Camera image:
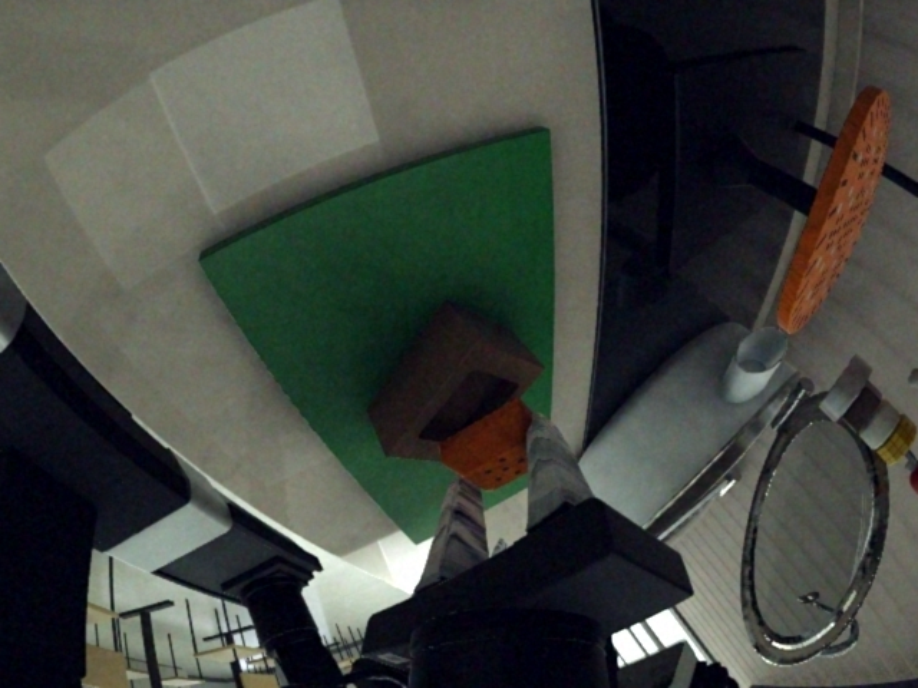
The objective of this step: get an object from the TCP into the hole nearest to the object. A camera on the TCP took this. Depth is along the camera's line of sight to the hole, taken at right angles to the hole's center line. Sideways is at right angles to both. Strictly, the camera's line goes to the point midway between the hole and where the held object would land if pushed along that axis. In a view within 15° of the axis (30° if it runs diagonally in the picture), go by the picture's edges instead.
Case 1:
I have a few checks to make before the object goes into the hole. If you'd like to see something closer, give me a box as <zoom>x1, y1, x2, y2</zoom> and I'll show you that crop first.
<zoom>370, 330, 590, 550</zoom>
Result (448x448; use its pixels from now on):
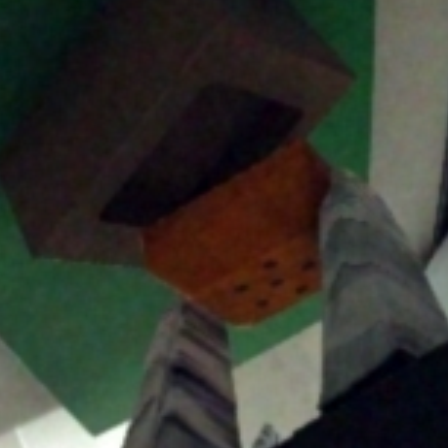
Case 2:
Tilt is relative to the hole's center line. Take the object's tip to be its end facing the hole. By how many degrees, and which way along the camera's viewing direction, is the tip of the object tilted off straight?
8° away from the camera
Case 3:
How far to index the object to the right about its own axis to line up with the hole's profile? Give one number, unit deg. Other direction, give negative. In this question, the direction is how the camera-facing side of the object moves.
-17
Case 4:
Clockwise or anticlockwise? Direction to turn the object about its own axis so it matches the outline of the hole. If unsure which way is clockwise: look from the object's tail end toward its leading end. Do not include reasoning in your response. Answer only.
anticlockwise
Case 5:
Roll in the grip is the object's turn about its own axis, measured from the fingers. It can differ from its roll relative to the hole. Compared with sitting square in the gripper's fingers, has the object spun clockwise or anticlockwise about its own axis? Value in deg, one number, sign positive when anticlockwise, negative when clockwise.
-15
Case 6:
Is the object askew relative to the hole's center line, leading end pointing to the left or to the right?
right
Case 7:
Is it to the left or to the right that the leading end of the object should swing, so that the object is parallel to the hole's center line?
left
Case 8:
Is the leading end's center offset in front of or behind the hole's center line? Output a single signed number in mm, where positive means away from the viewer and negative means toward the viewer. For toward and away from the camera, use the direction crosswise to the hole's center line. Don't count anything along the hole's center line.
7
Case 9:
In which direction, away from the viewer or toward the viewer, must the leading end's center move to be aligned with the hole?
toward
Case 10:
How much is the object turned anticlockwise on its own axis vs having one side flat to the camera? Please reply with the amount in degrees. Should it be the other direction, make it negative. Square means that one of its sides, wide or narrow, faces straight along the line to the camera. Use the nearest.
19
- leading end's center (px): (255, 216)
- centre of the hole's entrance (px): (203, 165)
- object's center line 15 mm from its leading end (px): (272, 268)
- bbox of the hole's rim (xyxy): [93, 78, 308, 234]
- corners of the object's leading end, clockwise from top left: (136, 228), (300, 132), (364, 203), (217, 284)
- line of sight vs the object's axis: 54 degrees
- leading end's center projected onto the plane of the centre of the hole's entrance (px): (223, 170)
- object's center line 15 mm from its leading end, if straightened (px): (288, 265)
